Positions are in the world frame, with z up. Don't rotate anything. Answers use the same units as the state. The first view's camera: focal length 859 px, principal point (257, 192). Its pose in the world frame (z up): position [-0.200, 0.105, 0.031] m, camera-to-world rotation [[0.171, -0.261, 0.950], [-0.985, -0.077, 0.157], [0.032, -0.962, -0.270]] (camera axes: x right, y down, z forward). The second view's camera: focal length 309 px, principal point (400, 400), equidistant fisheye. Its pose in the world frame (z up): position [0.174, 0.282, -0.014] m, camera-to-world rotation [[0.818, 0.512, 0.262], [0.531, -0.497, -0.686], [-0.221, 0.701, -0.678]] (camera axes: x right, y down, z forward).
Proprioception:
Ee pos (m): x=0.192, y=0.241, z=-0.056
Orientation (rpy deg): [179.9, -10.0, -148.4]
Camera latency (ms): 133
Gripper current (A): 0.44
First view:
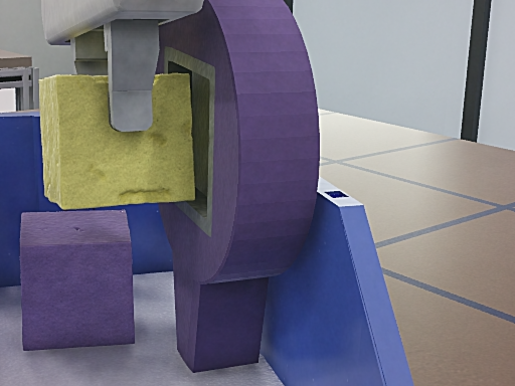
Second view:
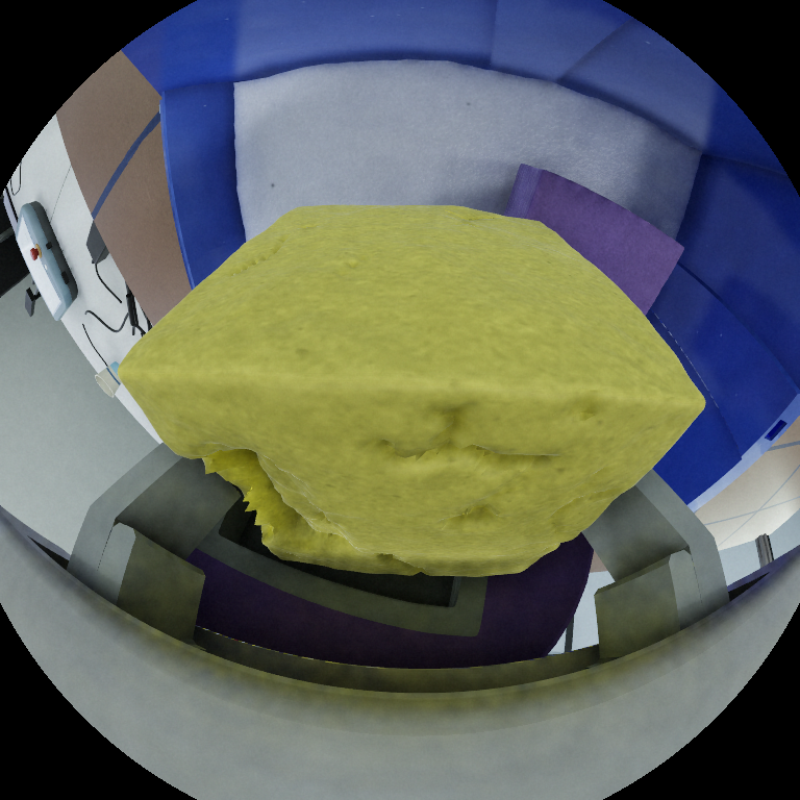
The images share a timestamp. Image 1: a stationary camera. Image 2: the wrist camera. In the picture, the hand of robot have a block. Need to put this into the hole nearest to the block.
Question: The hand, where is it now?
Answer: x=0.192, y=0.241, z=-0.056
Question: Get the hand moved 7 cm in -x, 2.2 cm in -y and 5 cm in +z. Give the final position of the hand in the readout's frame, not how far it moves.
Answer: x=0.122, y=0.219, z=-0.006
